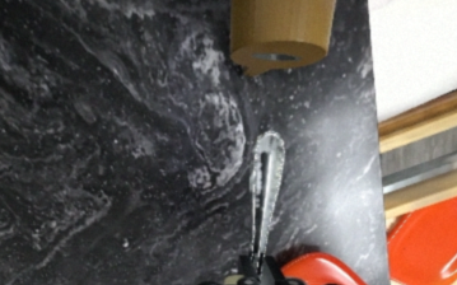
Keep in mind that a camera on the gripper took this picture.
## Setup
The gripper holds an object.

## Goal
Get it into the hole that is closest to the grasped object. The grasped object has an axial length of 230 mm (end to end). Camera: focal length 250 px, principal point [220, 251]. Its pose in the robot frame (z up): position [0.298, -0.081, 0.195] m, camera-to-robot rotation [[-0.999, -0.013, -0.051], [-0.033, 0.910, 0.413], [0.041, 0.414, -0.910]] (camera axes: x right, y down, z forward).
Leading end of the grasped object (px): [271, 130]
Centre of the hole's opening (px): [277, 57]
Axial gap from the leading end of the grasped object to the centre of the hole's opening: 32.5 mm
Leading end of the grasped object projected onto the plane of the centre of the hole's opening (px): [277, 58]

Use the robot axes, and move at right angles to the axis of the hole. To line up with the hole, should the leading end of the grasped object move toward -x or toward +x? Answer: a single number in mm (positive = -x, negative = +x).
-0.9

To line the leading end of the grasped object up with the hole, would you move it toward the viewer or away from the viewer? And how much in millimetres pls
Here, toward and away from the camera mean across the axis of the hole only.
2.5 mm toward

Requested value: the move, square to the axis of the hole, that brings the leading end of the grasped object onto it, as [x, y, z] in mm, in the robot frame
[0.9, 0.0, 2.3]

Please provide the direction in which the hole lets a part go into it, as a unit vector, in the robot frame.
[0.02, -1.00, 0.00]

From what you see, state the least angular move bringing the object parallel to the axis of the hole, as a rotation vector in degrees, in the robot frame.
[-3, 0, 2]
